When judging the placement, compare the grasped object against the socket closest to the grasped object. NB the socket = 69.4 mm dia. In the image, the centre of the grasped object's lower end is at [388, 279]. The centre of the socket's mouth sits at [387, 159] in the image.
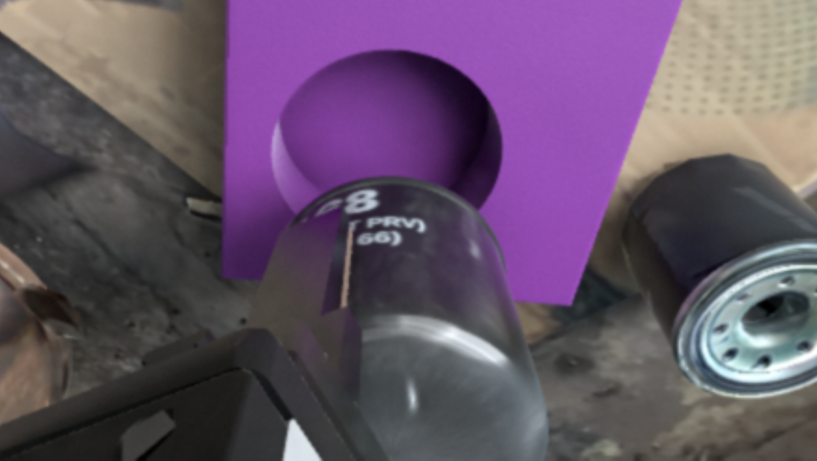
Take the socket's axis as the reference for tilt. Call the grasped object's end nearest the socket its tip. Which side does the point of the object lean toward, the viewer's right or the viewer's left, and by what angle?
The viewer's right, 2°
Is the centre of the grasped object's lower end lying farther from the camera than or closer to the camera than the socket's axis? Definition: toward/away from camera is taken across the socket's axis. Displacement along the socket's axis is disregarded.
Farther
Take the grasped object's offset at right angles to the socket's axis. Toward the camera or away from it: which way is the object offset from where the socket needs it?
Away
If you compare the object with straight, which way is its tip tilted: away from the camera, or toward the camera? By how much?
Away from the camera, 8 degrees
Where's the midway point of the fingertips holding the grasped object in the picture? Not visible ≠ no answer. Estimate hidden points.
[382, 348]
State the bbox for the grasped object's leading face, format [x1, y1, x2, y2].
[274, 174, 503, 372]
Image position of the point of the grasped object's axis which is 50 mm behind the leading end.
[390, 395]
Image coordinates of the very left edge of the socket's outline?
[272, 168]
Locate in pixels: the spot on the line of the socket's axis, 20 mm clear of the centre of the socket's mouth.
[390, 195]
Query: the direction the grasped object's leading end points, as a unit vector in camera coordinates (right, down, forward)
[-0.01, -0.41, 0.91]
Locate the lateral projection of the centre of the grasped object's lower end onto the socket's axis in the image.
[391, 203]
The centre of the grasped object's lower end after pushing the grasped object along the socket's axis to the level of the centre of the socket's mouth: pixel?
[385, 231]
